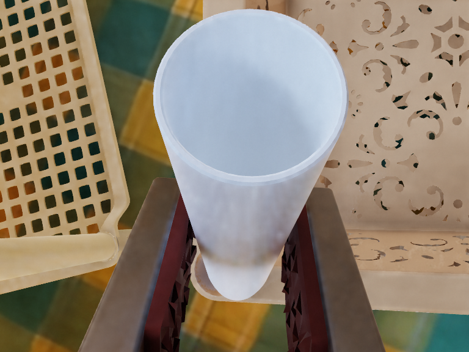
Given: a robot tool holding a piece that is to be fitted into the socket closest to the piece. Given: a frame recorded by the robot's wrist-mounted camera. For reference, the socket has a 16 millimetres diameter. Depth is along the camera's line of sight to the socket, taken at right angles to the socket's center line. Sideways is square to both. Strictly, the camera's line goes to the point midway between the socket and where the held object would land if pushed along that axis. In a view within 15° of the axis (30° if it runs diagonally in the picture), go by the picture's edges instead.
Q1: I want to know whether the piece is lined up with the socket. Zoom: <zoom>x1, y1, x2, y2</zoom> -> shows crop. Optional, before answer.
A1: <zoom>90, 132, 310, 352</zoom>
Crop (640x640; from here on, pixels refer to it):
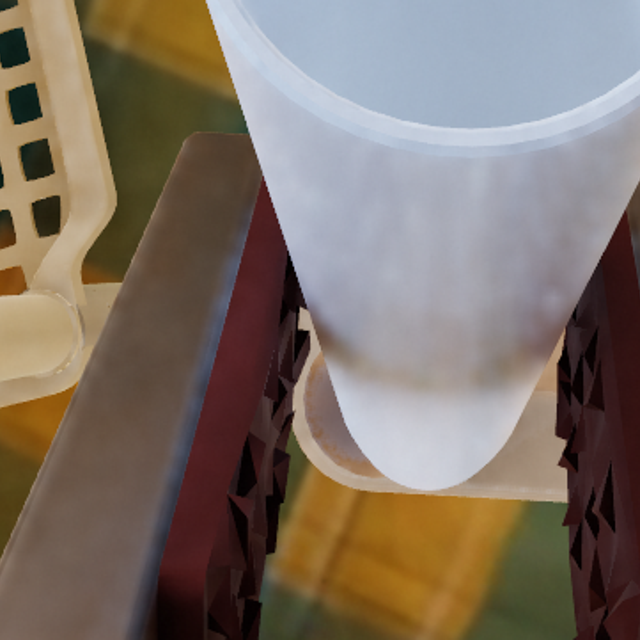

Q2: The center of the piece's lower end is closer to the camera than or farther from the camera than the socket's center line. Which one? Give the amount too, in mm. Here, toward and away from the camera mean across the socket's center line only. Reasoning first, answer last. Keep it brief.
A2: Leading end at (428, 415), socket at (374, 401)
Gap along the axis ≈ 7.5 mm
Pushed straight in, it lands at (446, 407)
Its miss has a component of 64.5 px closer to the camera
Scale that way ≈ 8.88 px/mm
Offset = 64.5 / 8.88 = 7.3 mm
=> 7.3 mm closer

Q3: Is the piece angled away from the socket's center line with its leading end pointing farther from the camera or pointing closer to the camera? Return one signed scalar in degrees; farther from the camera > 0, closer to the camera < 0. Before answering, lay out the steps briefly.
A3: Leading end at (428, 415)
50 mm back along its center line: (436, 320)
If it were straight, that would be at (254, 492)
The difference has a component of 216.1 px closer to the camera
At about 13.04 px/mm, that's 216.1 / 13.04 = 16.6 mm
Its rear end leans asin(16.6 / 50) = 19° that way, so its leading end points farther from the camera
=> 19

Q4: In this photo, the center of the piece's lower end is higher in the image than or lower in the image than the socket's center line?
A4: lower
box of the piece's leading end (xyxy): [355, 342, 502, 490]
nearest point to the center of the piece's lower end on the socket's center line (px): (354, 408)
